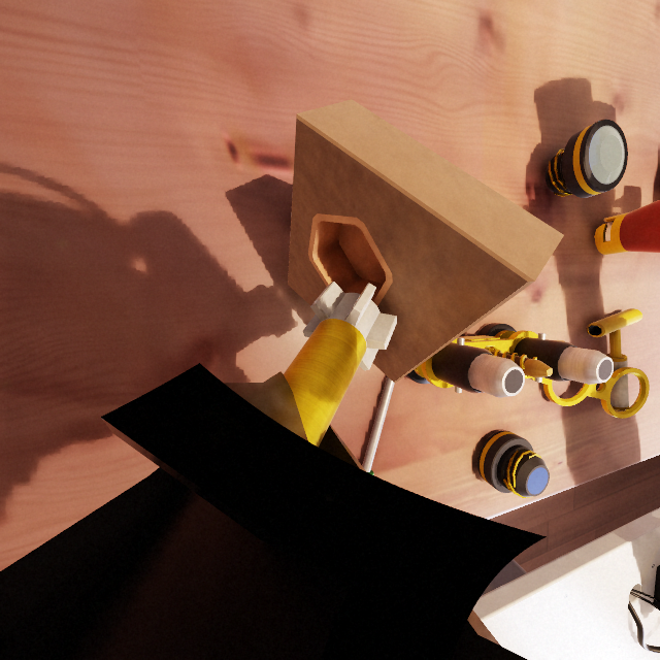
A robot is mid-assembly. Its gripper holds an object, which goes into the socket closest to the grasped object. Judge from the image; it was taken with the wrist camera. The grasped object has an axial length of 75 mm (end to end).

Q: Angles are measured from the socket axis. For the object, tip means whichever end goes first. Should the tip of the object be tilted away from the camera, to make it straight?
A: No

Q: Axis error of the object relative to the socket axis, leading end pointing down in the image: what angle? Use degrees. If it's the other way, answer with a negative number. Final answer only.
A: -10

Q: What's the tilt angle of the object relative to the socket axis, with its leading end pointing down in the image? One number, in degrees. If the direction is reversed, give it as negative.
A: -10

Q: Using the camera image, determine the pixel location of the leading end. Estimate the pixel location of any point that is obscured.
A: (357, 313)

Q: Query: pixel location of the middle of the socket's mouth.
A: (345, 266)

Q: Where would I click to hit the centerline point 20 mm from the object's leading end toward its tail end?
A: (338, 344)

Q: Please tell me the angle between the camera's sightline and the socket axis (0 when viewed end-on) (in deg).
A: 52

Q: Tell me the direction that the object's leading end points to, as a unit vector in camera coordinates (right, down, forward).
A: [0.42, -0.62, 0.66]

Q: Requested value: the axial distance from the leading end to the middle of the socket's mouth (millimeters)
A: 7.6

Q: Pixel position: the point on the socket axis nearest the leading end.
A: (332, 274)

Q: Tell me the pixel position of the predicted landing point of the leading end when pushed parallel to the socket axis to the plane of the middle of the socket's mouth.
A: (368, 303)
